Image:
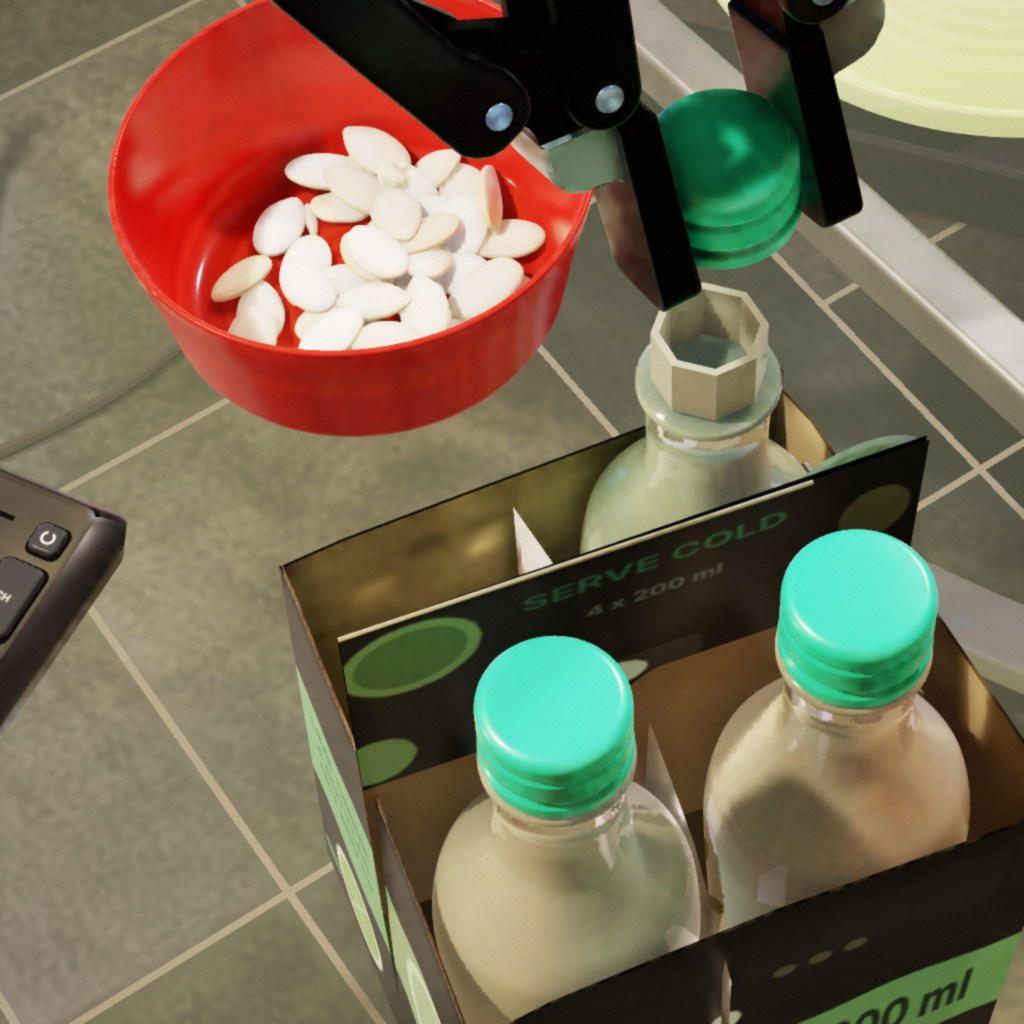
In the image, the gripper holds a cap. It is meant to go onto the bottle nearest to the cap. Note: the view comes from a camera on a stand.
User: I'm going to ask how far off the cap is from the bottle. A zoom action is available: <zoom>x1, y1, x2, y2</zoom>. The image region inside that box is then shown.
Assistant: <zoom>610, 80, 950, 420</zoom>
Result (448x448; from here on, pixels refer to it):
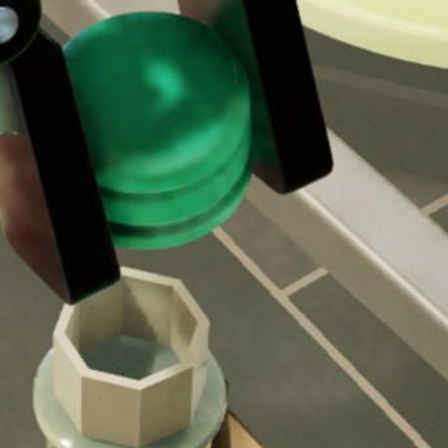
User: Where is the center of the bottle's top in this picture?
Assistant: (131, 327)
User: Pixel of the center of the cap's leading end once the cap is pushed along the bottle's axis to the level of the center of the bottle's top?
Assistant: (146, 322)
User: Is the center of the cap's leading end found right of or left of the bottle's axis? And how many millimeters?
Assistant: 2.0 mm right
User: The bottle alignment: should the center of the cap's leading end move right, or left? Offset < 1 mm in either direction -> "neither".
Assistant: left
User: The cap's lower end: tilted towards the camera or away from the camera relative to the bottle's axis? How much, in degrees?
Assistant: 3° away
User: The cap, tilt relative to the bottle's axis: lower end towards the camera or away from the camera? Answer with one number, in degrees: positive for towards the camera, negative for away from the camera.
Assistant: -3
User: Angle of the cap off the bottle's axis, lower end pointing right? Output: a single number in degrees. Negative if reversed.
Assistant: 4
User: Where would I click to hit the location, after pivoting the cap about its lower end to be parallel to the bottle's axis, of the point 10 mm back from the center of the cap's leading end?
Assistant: (151, 116)
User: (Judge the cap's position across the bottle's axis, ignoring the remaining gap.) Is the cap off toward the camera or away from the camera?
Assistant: away from the camera
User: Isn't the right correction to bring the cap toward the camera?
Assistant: Yes
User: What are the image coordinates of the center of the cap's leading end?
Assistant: (150, 168)
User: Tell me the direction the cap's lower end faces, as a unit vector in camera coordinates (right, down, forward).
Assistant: [0.11, 0.51, 0.85]
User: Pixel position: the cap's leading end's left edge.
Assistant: (48, 170)
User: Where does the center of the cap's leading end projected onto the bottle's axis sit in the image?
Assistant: (134, 173)
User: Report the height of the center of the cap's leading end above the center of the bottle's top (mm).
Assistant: 31.5
